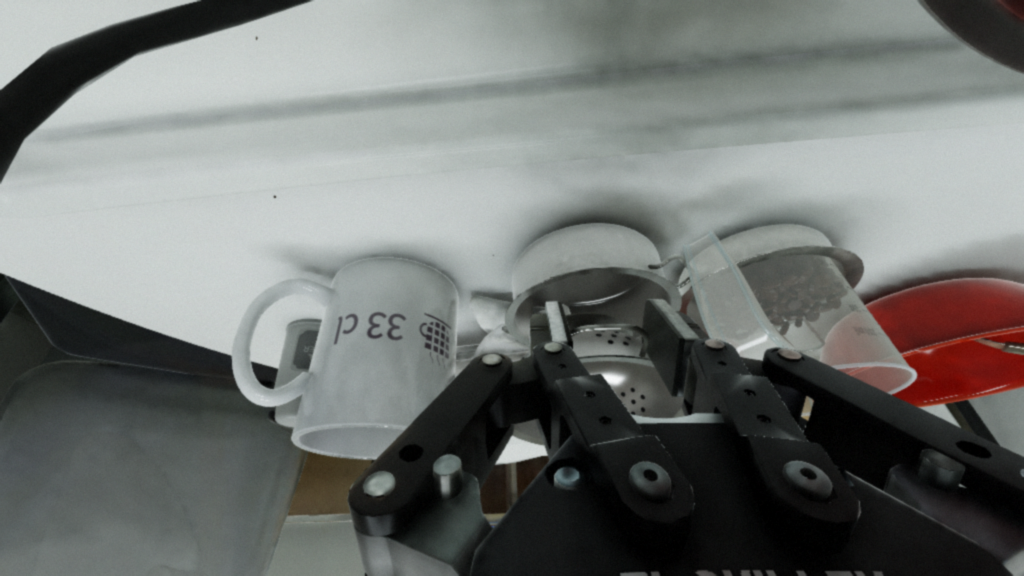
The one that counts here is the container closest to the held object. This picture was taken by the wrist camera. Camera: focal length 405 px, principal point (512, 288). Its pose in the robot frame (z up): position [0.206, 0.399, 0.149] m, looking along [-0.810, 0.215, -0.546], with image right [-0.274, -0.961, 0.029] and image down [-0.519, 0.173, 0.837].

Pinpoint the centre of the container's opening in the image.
(591, 318)
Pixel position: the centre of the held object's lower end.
(581, 343)
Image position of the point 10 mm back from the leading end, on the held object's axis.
(583, 358)
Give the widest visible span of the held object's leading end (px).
101
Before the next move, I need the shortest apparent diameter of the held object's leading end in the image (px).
56
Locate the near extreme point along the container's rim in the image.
(586, 275)
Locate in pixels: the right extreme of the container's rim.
(672, 308)
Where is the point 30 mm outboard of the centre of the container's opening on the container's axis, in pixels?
(598, 367)
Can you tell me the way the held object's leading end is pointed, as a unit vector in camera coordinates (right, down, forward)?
[0.00, -0.75, 0.66]
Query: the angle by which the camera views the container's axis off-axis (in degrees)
62.2
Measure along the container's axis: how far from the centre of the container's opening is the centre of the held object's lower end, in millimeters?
14.6 mm
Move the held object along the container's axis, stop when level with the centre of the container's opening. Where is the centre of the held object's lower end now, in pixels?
(578, 320)
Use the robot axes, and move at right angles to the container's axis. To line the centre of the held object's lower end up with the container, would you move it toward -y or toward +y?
-y
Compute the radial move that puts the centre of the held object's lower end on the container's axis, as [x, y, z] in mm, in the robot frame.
[-0.3, -7.2, 0.0]
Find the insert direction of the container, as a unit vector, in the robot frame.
[0.00, 0.00, -1.00]
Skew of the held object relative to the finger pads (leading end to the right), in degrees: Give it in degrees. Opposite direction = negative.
0.2
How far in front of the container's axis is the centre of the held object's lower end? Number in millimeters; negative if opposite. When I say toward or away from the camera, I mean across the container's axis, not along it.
-0.1
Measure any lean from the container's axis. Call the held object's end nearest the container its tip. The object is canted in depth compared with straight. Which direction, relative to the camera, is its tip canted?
Away from the camera
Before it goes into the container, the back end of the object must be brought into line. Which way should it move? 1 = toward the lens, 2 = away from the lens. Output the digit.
2
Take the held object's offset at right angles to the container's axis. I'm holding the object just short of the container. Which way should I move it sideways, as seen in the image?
Right.
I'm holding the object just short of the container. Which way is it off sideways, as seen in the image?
Left.
